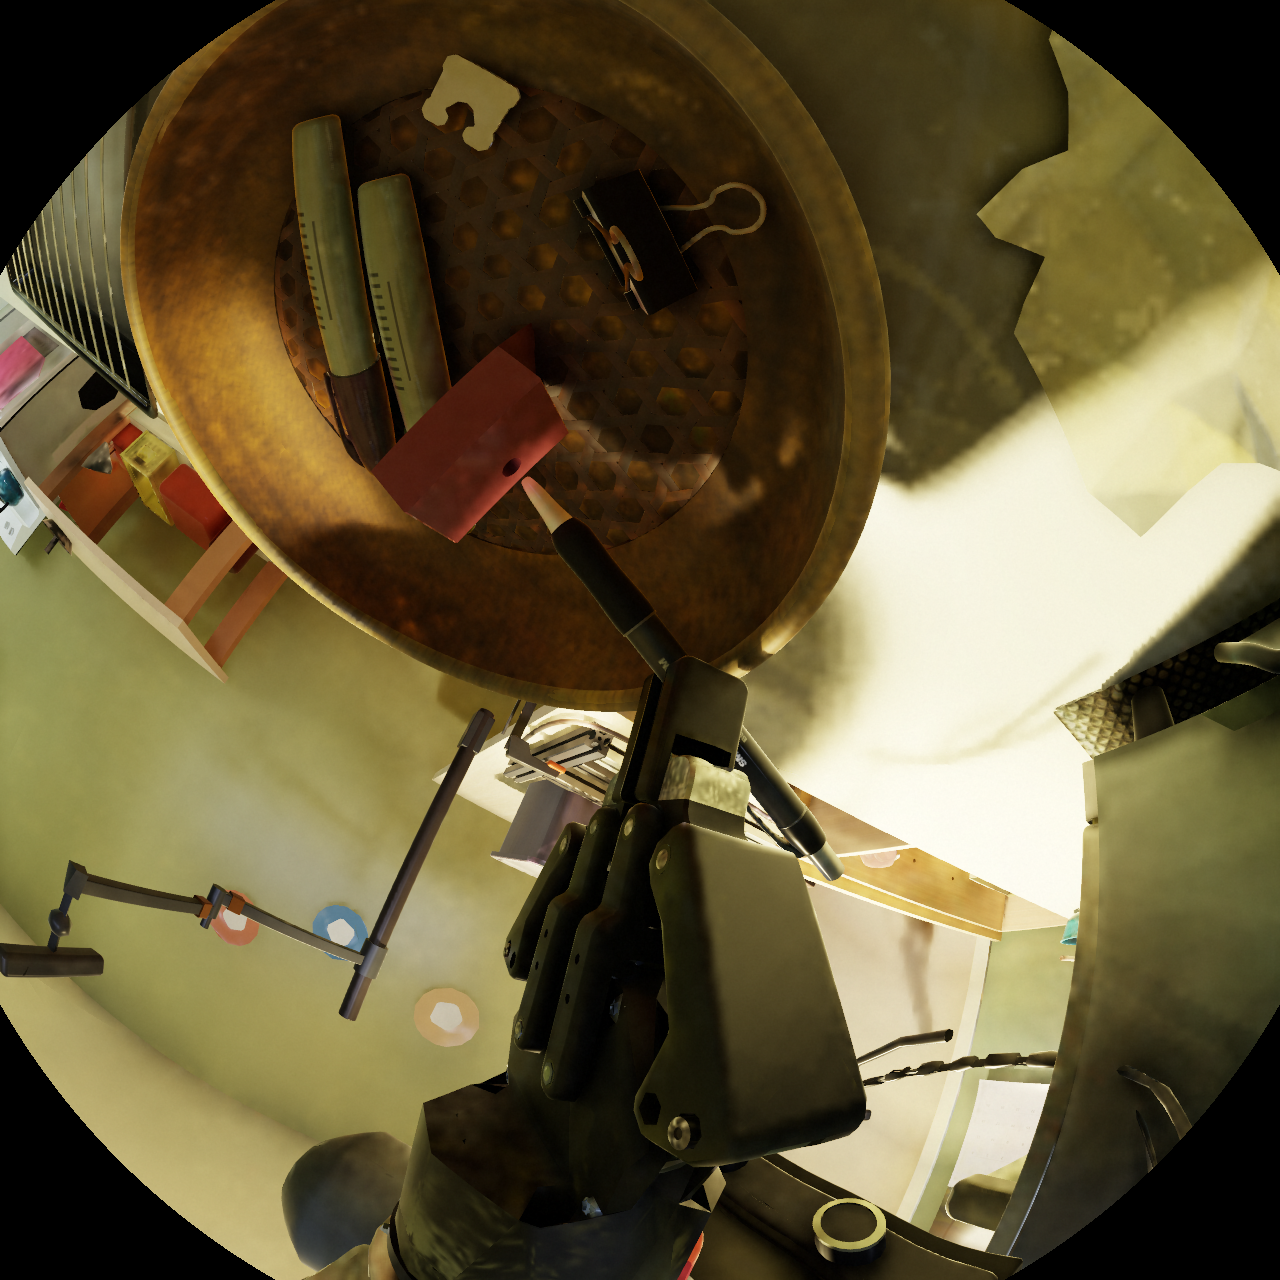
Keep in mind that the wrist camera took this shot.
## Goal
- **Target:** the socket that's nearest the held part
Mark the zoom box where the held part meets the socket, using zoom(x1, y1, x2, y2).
zoom(480, 420, 610, 550)
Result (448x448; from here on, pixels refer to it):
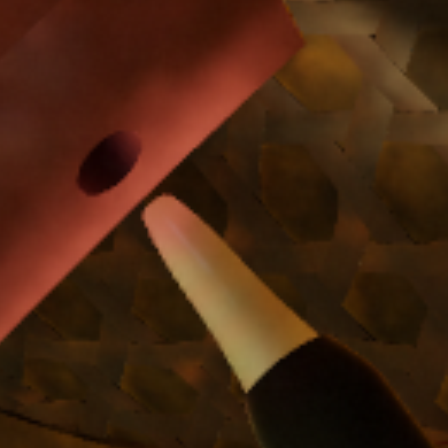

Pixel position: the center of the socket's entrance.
[109, 162]

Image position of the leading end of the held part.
[155, 205]

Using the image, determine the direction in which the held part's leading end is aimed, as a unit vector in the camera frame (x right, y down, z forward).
[-0.62, -0.78, -0.04]

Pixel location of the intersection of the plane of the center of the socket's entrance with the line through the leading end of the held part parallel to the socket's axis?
[100, 152]

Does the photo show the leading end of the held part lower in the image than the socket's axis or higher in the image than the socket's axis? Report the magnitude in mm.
Higher, 0.1 mm

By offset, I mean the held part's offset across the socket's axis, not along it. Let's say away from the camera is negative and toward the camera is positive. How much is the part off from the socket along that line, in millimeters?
+2.1 mm

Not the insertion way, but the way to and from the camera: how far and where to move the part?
2.1 mm farther from the camera

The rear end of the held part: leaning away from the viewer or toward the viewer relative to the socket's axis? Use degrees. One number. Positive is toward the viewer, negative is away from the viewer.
-10.4

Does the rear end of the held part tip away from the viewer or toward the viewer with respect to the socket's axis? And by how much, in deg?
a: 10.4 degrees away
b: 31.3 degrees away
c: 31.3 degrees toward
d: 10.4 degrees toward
a

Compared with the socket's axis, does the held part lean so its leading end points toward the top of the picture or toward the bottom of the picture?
Up

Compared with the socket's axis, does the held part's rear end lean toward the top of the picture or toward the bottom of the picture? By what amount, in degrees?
Down, 7.0 degrees
